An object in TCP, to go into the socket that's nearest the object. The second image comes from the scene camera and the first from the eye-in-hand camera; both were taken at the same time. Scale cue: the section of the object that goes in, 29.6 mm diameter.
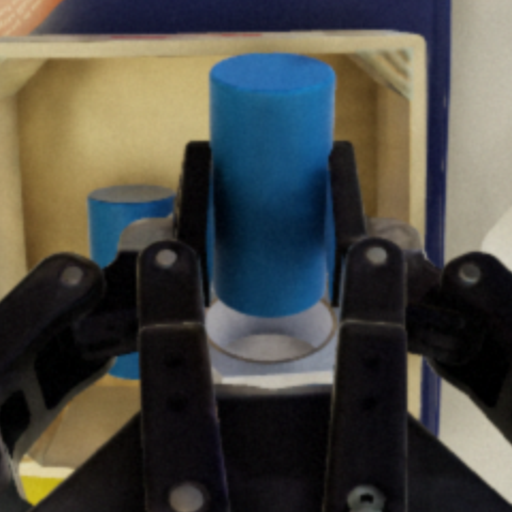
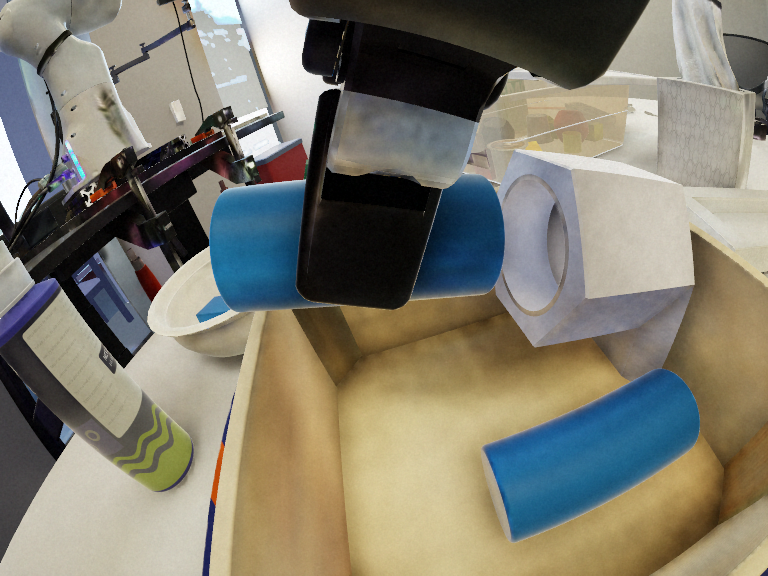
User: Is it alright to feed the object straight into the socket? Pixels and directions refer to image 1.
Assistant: No. Move the object 3.5 mm further from the camera. Then guide it straight in.
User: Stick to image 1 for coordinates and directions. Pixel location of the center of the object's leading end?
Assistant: (269, 287)
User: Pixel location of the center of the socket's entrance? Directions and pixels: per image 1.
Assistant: (268, 321)
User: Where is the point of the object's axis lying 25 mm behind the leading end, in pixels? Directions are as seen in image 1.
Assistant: (270, 203)
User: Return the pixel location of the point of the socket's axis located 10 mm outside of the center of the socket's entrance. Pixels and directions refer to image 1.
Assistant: (268, 291)
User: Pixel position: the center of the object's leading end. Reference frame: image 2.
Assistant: (480, 234)
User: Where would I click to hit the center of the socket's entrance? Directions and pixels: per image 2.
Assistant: (527, 245)
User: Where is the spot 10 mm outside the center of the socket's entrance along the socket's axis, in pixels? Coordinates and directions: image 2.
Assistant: (493, 246)
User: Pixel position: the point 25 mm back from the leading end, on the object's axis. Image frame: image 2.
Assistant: (379, 239)
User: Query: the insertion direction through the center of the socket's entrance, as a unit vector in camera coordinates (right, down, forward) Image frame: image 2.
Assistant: [0.99, -0.07, 0.10]
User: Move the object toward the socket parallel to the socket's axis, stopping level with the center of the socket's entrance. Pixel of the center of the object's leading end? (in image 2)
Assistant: (529, 233)
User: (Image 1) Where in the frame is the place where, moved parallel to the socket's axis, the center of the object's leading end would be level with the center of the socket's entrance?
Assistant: (269, 328)
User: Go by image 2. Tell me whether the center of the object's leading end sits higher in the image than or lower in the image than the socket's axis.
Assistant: higher
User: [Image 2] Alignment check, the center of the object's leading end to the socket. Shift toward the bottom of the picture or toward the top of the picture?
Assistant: down
